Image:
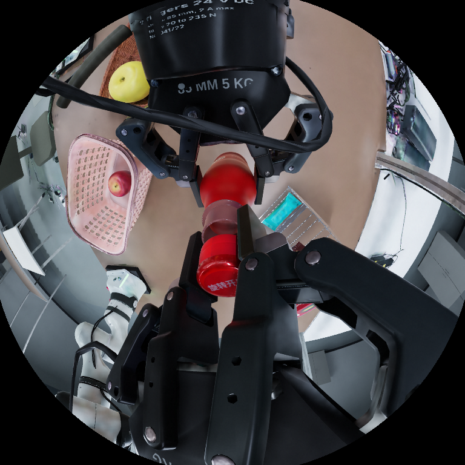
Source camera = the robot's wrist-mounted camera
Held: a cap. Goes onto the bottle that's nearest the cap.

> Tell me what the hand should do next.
Swing the cap's rear end 4 deg toward the viewer, pivoting on its leading end. Move the cap 2.3 mm to the left and 7.6 mm toward the viewer. Then slide it straight on.
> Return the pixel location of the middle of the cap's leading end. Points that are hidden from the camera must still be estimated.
(227, 254)
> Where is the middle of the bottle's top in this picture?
(224, 239)
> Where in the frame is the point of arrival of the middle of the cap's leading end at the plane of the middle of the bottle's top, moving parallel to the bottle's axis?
(227, 250)
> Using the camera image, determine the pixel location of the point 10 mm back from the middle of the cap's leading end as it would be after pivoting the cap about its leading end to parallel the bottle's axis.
(226, 268)
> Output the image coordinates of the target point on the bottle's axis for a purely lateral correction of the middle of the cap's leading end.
(223, 242)
